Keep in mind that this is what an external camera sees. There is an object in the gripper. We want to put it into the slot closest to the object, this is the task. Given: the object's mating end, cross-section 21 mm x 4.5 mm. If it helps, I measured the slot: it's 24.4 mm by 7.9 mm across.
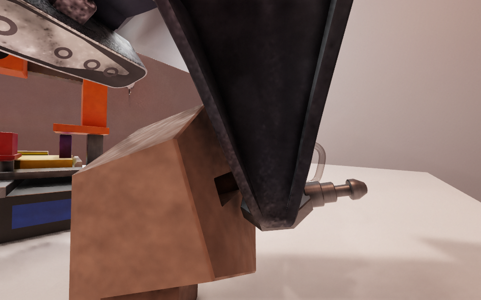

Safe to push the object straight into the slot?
Not yet. Tilt the object's back end 6° up in the image, pivoting on its leading end. Roll it 25° clockwise, as seen from its back end. Move the object 7.0 mm up in the image and 2.4 mm towards the camera. Then guide it straight in.
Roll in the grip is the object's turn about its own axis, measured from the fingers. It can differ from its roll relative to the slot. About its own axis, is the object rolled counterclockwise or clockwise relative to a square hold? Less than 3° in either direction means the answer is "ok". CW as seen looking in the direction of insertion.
Counterclockwise
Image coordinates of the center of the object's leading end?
(243, 203)
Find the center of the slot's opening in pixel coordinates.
(230, 184)
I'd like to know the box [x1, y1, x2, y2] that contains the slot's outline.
[213, 169, 242, 207]
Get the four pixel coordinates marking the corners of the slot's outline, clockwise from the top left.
(213, 178), (236, 169), (242, 188), (221, 207)
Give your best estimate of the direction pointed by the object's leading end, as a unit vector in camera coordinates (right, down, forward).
[-0.95, 0.19, 0.24]
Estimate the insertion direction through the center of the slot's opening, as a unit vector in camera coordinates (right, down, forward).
[-0.93, 0.30, 0.23]
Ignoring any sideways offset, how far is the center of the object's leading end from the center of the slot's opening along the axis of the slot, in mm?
2.1 mm
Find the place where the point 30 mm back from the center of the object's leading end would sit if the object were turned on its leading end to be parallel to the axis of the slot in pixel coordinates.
(338, 180)
